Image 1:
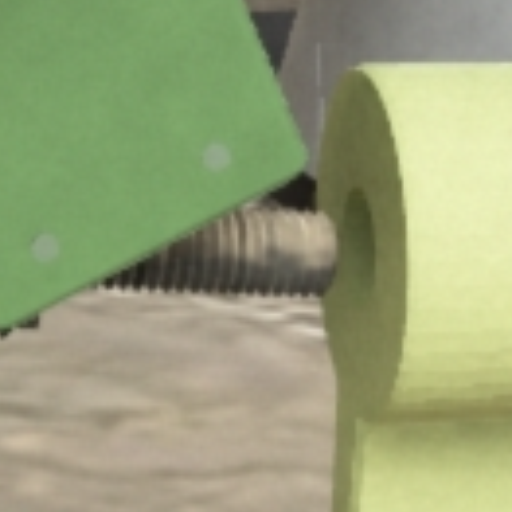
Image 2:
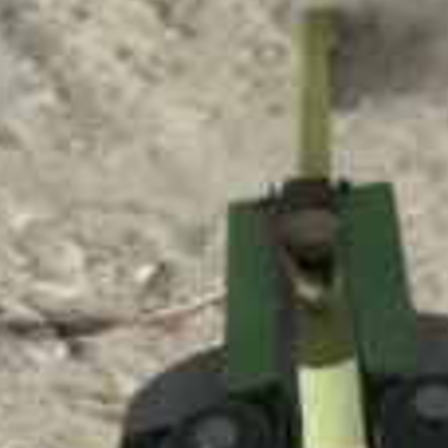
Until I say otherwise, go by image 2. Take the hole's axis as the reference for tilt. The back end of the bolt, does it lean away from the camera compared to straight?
No
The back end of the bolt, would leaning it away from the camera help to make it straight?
Yes
